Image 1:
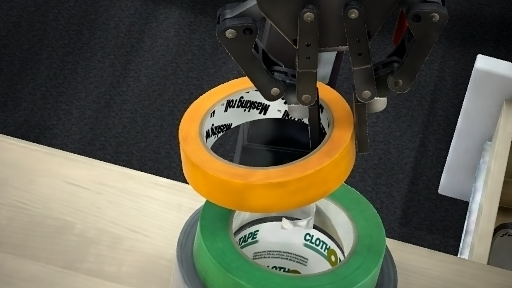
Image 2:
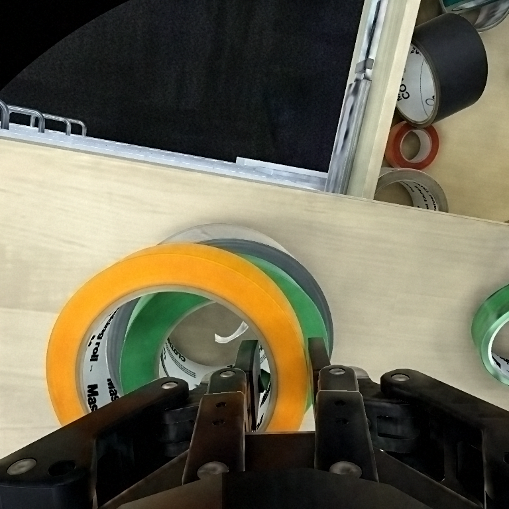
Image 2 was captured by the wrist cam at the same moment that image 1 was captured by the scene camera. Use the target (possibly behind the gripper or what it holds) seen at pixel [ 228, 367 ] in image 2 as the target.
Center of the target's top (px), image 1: (293, 229)
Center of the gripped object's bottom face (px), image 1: (268, 156)
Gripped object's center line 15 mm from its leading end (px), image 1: (267, 137)
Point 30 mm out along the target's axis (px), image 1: (301, 194)
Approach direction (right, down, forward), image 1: [-0.15, 0.74, 0.65]
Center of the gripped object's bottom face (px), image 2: (188, 358)
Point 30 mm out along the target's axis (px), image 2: (235, 398)
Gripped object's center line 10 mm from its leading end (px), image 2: (183, 368)
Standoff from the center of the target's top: 33.8 mm
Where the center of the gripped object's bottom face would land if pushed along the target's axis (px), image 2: (187, 327)
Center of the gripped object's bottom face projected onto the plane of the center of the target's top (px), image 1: (260, 197)
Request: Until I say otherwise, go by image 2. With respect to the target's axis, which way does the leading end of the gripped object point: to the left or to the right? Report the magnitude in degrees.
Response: Right, 12.7 degrees
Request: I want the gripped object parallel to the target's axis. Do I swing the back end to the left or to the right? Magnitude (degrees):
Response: Right, 12.7 degrees
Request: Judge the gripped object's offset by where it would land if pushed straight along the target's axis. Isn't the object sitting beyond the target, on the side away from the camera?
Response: No
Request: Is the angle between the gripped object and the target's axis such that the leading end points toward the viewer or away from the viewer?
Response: Away
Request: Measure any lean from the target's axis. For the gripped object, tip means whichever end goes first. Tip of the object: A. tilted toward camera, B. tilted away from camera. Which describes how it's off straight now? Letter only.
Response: B
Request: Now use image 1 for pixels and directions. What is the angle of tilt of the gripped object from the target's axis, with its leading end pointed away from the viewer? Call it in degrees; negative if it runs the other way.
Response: -0.7
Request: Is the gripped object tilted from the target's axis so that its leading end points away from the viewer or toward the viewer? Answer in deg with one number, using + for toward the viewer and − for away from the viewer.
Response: 0.7
